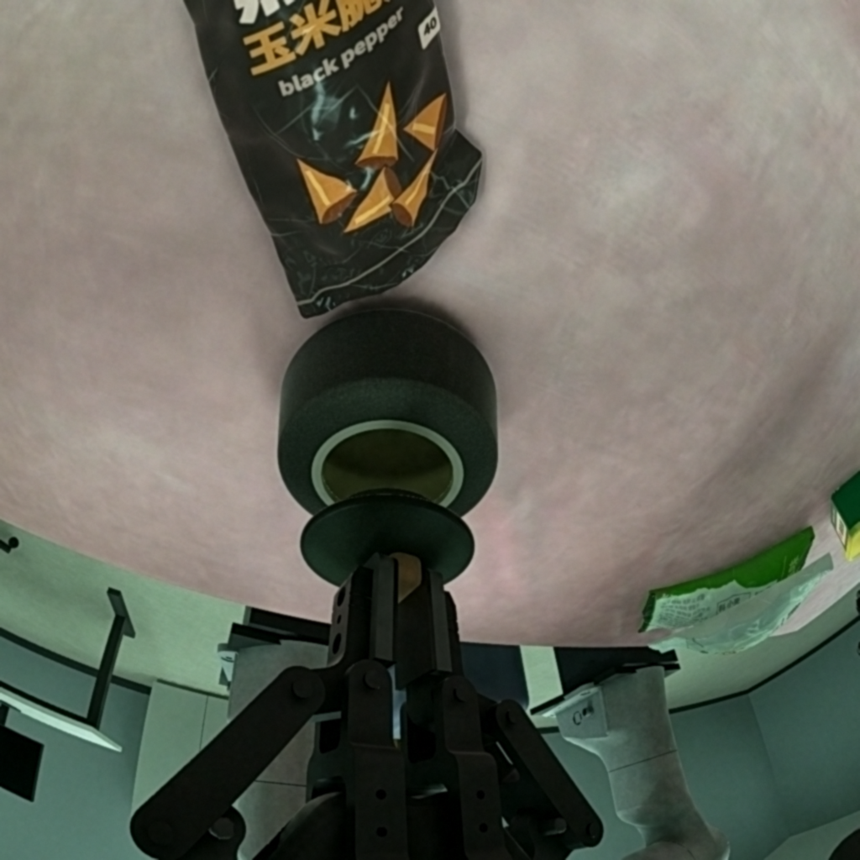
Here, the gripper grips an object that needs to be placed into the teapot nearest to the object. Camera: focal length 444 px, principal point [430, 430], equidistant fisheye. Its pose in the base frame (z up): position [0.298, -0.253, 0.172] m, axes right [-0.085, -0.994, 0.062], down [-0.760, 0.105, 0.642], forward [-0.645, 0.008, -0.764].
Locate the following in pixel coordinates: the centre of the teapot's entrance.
[387, 480]

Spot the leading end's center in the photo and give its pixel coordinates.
[387, 525]

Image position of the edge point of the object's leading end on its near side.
[387, 487]

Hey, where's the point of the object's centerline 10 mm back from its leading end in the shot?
[387, 548]

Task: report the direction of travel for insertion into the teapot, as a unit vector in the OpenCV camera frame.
[-0.06, -0.64, 0.76]

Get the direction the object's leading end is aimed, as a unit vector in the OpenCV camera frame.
[-0.05, -0.65, 0.76]

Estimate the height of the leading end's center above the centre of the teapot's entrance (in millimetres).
18.1 mm

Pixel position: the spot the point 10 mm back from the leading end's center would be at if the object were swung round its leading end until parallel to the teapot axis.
[387, 548]

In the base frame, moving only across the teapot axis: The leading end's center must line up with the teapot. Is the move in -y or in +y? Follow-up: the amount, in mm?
-y, 0.7 mm

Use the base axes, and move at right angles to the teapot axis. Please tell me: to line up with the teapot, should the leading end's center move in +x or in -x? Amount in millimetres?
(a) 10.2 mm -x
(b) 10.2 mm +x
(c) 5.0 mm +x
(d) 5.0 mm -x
c

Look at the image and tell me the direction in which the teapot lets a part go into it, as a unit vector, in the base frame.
[0.00, 0.00, -1.00]

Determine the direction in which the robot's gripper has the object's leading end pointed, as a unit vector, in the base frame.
[0.01, -0.01, -1.00]

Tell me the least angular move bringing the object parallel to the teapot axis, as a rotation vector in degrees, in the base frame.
[1, 1, 0]

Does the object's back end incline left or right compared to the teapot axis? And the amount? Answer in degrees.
Left, 1°

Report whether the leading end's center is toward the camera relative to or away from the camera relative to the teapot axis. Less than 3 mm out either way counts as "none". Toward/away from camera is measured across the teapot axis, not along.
Away

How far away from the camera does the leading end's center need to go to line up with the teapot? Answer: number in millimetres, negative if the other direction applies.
-5.1

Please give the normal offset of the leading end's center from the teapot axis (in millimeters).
5.1 mm
